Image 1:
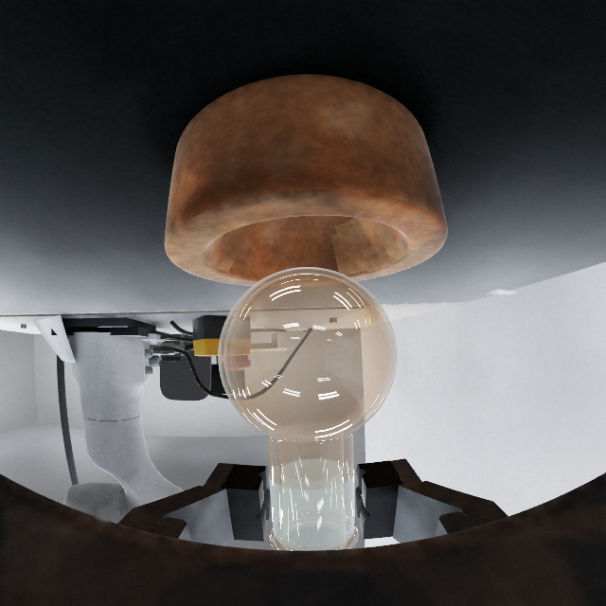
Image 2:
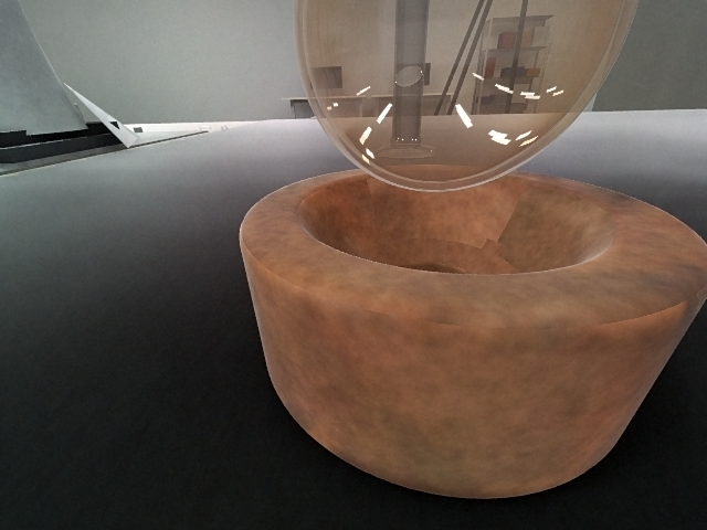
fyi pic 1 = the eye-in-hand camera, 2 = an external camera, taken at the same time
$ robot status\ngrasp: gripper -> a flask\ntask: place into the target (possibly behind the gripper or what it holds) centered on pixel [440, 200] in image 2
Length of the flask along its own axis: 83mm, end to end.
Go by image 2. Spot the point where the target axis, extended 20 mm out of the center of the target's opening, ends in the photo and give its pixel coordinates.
(452, 86)
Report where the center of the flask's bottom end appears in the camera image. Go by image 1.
(304, 270)
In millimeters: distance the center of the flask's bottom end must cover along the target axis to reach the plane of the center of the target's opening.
2.5 mm
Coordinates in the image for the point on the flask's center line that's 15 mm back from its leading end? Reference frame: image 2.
(437, 103)
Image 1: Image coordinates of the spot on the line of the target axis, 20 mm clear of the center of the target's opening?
(311, 331)
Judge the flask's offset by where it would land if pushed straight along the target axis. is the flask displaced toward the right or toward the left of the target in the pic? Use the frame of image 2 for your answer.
toward the left
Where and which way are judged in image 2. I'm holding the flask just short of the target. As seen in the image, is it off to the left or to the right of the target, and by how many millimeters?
To the left, 2.6 mm
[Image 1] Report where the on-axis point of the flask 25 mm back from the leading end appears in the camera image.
(307, 358)
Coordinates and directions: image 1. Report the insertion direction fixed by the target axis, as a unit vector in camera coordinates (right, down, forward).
[-0.05, -0.99, 0.15]
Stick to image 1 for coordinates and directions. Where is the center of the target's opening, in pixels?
(307, 259)
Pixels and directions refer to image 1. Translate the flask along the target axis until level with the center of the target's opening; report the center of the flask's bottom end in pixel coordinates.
(303, 262)
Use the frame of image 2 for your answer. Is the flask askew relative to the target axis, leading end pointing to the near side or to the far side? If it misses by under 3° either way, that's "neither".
neither
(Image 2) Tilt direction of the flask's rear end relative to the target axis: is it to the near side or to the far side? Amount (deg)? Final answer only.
1° to the far side
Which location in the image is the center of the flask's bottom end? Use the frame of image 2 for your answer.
(428, 187)
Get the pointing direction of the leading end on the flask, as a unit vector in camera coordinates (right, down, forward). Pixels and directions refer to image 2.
[0.01, 0.89, 0.46]
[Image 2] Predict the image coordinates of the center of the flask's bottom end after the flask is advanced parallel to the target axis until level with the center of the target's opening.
(427, 200)
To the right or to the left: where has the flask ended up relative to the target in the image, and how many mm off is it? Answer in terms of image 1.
To the left, 1.0 mm
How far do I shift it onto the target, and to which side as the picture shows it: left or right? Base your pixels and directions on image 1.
1.0 mm to the right
